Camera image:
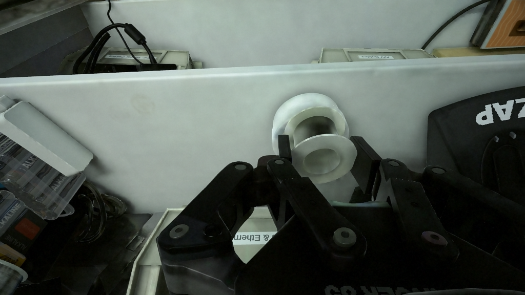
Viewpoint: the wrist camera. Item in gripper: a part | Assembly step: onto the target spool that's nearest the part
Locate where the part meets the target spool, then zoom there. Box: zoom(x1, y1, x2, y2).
zoom(230, 60, 400, 230)
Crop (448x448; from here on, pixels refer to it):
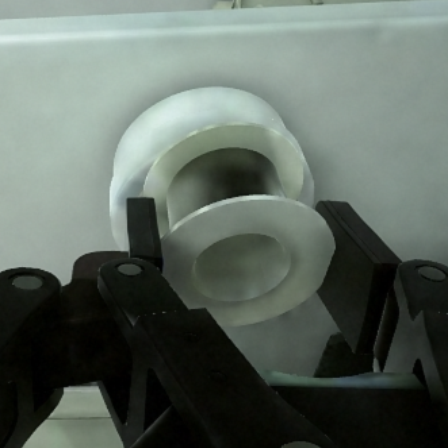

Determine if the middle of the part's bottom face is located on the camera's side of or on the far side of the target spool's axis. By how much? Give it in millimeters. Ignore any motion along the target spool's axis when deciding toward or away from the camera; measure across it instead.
camera's side, 11.5 mm

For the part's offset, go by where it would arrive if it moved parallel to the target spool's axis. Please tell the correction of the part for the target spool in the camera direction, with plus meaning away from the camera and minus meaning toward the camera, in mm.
+11.5 mm

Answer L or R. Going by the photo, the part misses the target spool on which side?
R

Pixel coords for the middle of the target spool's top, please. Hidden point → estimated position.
[211, 217]

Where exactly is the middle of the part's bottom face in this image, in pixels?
[221, 188]

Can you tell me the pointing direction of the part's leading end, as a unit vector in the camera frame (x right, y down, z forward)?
[0.02, -0.67, 0.74]

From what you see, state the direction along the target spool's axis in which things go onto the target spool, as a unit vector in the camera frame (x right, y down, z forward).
[0.01, -0.67, 0.75]

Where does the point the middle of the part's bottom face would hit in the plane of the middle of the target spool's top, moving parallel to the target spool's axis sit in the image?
[220, 183]

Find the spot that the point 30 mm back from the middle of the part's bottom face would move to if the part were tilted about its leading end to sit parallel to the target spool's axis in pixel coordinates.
[239, 264]
